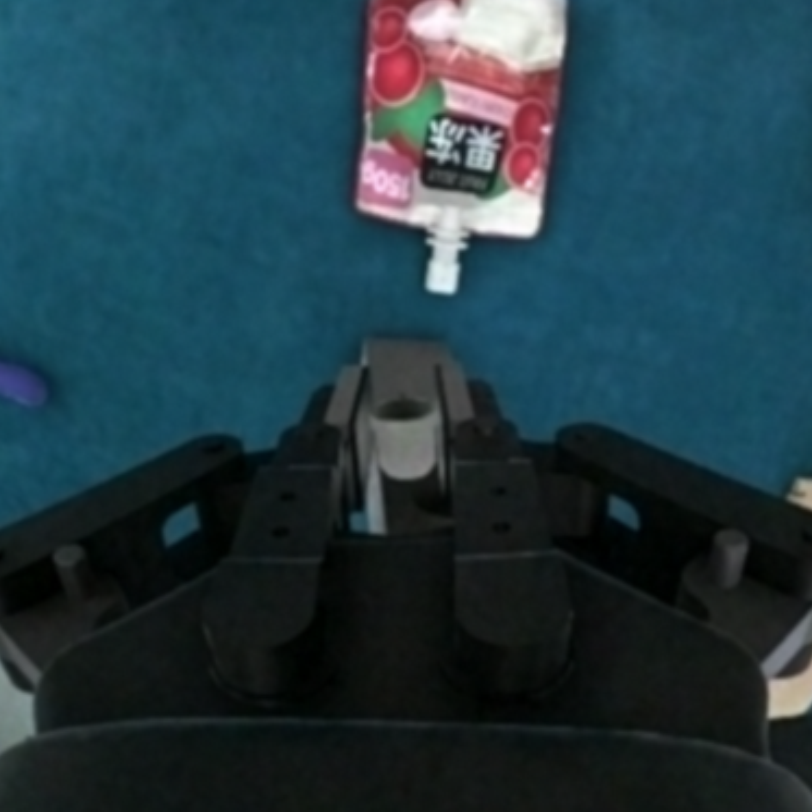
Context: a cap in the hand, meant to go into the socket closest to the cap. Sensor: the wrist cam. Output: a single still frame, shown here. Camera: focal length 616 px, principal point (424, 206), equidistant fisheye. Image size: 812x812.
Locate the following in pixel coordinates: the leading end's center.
(408, 468)

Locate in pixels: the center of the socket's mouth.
(450, 496)

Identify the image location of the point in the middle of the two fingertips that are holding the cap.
(403, 409)

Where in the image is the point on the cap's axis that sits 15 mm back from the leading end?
(404, 415)

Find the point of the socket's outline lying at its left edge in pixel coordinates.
(408, 491)

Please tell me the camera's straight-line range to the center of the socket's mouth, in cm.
16.1 cm

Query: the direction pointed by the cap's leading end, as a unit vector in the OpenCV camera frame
[0.06, 1.00, 0.05]

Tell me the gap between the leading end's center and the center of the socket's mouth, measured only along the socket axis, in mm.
4.7 mm

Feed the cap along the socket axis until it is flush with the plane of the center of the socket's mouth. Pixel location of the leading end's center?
(406, 483)

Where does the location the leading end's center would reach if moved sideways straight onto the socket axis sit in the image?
(452, 480)

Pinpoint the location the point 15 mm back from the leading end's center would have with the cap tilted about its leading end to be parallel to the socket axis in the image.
(413, 416)

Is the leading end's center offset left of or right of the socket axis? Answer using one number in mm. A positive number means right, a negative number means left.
-11.4

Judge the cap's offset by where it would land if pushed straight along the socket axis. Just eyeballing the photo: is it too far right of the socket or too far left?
It's too far left.

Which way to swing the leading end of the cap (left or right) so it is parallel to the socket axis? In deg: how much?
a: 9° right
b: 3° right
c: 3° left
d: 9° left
d

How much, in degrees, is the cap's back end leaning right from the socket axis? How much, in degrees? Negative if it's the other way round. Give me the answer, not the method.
-9

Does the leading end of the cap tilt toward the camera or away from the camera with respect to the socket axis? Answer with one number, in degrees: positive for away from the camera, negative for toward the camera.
-1

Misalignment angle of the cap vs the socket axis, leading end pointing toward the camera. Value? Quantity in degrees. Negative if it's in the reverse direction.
+1

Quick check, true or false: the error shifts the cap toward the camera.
False

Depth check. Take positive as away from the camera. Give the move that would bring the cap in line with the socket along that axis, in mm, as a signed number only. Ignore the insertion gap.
-4.1
